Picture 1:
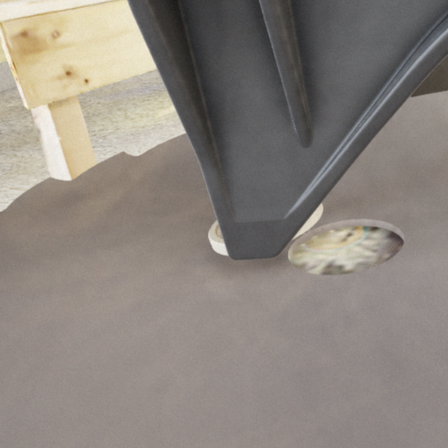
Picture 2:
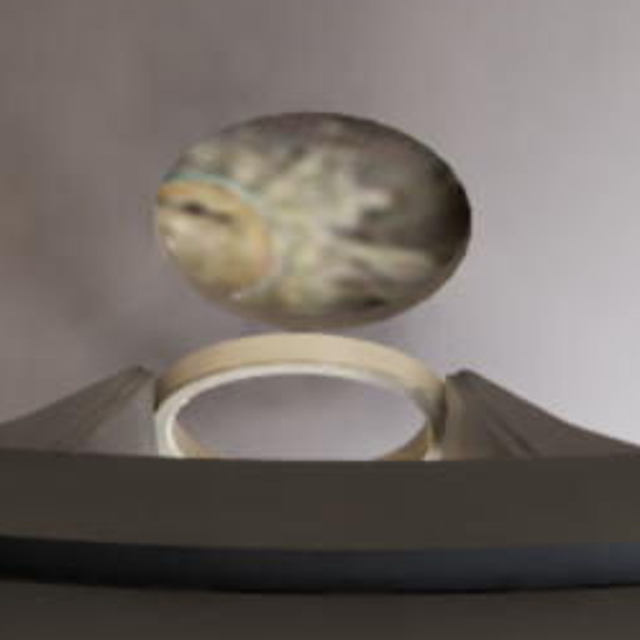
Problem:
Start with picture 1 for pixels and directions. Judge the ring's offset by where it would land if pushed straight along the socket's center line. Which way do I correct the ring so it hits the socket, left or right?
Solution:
right

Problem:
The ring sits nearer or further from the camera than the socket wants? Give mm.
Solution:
Further, 5.8 mm.

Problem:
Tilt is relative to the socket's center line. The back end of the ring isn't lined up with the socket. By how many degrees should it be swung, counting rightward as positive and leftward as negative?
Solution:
+8°

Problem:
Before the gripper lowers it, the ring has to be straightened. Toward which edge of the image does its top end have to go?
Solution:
Right

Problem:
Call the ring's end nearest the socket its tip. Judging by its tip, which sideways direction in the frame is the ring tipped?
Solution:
Right
